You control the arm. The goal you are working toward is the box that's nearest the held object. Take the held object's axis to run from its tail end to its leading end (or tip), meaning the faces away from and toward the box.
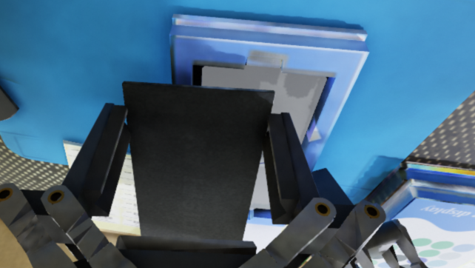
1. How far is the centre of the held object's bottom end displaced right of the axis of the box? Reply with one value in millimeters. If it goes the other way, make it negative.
-34.1
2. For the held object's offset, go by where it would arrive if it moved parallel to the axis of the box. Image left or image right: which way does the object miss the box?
Image left
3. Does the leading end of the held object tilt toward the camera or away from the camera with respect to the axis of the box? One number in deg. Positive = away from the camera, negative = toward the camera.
9
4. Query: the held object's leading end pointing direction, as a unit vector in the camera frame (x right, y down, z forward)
[0.02, -0.60, 0.80]
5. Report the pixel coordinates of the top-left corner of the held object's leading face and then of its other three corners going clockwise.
(122, 80), (275, 90), (237, 259), (143, 255)
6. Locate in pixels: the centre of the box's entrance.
(244, 159)
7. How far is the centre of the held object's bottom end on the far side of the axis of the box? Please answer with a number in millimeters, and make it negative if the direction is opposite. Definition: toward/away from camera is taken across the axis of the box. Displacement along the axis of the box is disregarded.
-1.1
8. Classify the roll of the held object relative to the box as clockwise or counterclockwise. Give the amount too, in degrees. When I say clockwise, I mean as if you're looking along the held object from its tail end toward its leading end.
clockwise, 1°
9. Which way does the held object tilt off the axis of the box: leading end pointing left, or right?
left
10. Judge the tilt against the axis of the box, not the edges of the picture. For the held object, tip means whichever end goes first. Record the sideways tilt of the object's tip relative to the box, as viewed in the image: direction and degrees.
Left, 4°
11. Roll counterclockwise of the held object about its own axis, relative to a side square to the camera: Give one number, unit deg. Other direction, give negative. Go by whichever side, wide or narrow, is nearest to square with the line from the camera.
1
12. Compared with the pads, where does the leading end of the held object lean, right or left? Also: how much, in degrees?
Hard to tell from this view: probably between 45° left and 33° right. I'd look again from closer, or from another side.
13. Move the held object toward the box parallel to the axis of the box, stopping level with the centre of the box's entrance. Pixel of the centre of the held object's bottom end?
(199, 154)
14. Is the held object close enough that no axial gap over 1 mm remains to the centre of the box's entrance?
no
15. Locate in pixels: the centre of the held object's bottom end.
(194, 192)
